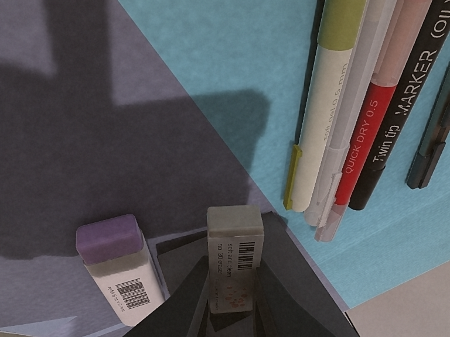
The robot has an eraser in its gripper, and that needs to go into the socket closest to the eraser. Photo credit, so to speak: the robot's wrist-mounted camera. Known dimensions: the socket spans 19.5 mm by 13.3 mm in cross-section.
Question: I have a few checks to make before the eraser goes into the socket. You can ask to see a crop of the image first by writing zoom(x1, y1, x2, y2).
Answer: zoom(160, 147, 350, 337)
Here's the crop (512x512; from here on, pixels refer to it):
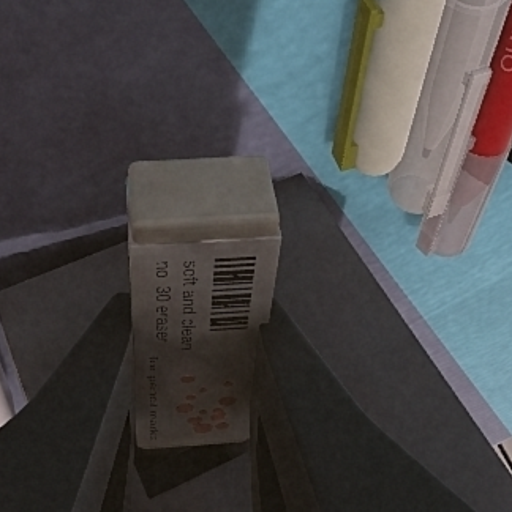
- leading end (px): [190, 415]
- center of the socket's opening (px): [188, 430]
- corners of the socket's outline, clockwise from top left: [114, 417], [225, 367], [264, 443], [148, 500]
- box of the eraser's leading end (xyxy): [135, 382, 248, 451]
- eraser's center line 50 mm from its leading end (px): [202, 193]
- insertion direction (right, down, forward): [0.00, 0.69, 0.72]
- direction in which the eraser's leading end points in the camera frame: [-0.01, 0.76, 0.65]
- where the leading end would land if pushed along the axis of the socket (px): [189, 440]

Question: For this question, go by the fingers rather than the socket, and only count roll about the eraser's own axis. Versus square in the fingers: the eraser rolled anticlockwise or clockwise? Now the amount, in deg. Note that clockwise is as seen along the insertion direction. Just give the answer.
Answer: anticlockwise, 6°

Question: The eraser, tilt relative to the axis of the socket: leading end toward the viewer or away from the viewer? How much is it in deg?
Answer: toward, 5°

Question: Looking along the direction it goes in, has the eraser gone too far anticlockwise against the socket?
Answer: No

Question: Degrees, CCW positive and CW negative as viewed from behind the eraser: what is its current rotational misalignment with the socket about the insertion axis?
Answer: -20°

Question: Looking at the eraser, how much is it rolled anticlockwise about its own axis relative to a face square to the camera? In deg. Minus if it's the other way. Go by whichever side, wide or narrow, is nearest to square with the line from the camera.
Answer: 8

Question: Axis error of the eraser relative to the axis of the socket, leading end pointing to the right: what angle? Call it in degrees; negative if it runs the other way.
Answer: 0

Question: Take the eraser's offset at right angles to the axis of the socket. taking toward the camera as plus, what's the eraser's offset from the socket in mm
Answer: +1.6 mm
